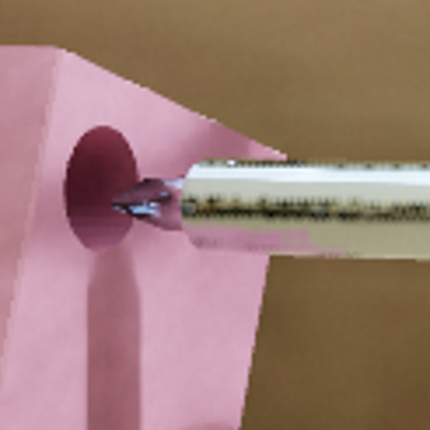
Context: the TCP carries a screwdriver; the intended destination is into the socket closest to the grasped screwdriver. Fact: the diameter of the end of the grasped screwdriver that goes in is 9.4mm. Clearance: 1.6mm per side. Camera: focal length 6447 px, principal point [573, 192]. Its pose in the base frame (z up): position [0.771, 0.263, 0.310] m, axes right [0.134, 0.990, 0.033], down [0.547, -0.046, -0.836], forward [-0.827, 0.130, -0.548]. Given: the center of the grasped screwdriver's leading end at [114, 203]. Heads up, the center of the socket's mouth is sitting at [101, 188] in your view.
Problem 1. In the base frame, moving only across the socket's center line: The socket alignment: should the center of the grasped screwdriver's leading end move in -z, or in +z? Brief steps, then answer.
Move down in the image ≈ -1.4 mm, along [0.54, -0.08, -0.83]
Move away from the camera ≈ -1.7 mm, along [-0.62, 0.63, -0.47]
z: -1.4 × -0.83 + -1.7 × -0.47 = 2.0 mm
So: +z
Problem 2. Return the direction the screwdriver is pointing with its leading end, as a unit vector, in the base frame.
[-0.56, -0.77, -0.31]
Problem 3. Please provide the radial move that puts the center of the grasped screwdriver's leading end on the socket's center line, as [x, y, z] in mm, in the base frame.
[0.3, -1.0, 1.9]
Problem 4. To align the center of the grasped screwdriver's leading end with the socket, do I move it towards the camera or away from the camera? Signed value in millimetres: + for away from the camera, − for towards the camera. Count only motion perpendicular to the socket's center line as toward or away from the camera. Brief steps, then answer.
Leading end at [114, 203], socket at [101, 188]
Gap along the axis ≈ 0.3 mm
Pushed straight in, it lands at [111, 203]
Its miss has a component of 10.1 px away from the camera
Scale that way ≈ 5.94 px/mm
Offset = 10.1 / 5.94 = 1.7 mm
So: -1.7
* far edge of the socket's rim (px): [139, 190]
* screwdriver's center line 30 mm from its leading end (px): [363, 209]
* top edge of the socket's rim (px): [104, 125]
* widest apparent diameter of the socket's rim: 127 px
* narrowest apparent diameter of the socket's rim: 75 px
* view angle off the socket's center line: 54 degrees
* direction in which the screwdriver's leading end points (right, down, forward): [-0.85, -0.02, 0.53]
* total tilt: 1 degree
